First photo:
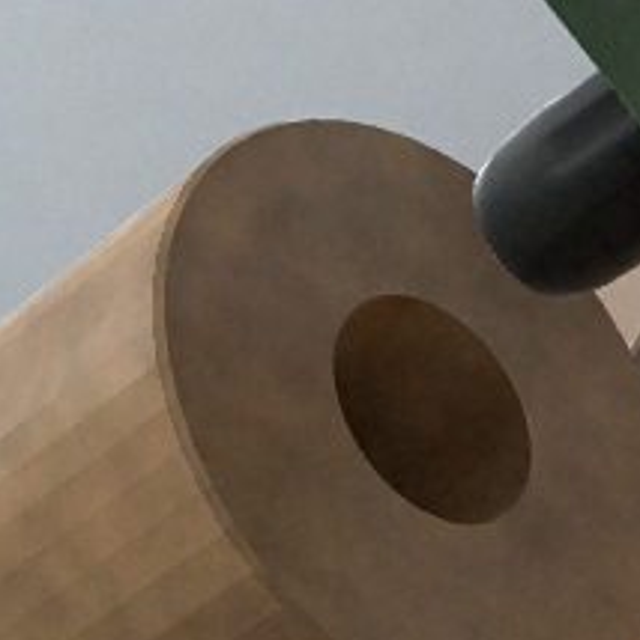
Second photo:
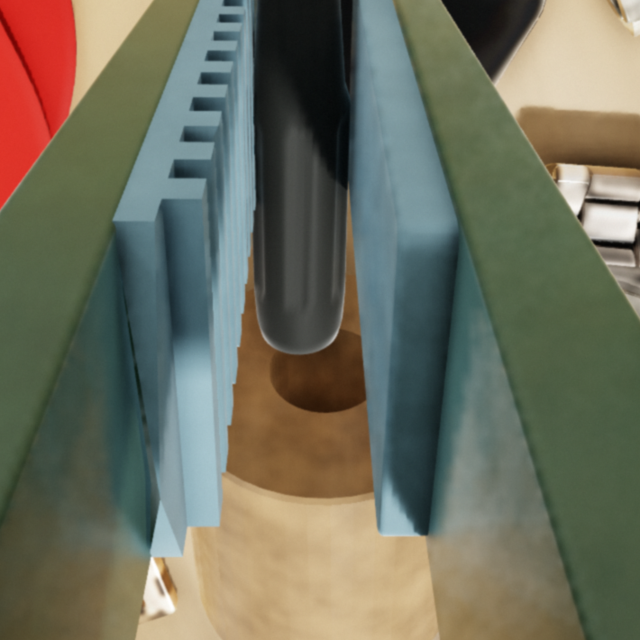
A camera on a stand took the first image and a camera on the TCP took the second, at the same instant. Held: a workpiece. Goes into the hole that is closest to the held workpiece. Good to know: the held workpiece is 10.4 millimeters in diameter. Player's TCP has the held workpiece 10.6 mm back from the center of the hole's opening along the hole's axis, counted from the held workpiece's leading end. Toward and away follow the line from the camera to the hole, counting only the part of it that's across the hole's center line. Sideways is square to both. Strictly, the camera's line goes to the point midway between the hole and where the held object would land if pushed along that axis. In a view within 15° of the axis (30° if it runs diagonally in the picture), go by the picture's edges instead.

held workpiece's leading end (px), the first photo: [526, 235]
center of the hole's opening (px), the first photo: [434, 408]
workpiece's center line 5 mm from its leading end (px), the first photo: [582, 193]
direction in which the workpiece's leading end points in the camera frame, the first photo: [-0.63, 0.49, 0.60]
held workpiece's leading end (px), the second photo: [300, 332]
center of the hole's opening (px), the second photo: [326, 367]
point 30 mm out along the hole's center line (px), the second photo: [323, 169]
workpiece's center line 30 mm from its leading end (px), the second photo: [298, 108]
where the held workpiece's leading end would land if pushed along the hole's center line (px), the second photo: [302, 397]
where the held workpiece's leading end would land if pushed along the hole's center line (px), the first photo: [408, 318]
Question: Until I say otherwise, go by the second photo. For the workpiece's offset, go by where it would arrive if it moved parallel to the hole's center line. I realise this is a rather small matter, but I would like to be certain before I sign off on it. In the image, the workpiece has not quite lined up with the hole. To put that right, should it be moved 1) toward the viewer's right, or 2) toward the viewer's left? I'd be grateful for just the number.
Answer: 1
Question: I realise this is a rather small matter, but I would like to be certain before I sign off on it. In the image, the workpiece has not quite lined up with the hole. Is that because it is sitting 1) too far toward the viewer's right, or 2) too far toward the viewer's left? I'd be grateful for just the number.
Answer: 2
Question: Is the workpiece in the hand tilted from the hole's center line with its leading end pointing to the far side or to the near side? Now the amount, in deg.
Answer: far side, 1°
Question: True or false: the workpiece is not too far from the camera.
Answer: True
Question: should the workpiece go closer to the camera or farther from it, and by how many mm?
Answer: farther from the camera, 4.9 mm
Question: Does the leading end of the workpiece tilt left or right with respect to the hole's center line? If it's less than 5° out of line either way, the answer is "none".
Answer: none
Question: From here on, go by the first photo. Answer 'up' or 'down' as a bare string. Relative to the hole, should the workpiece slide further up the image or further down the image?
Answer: down
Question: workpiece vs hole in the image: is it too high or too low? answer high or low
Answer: high
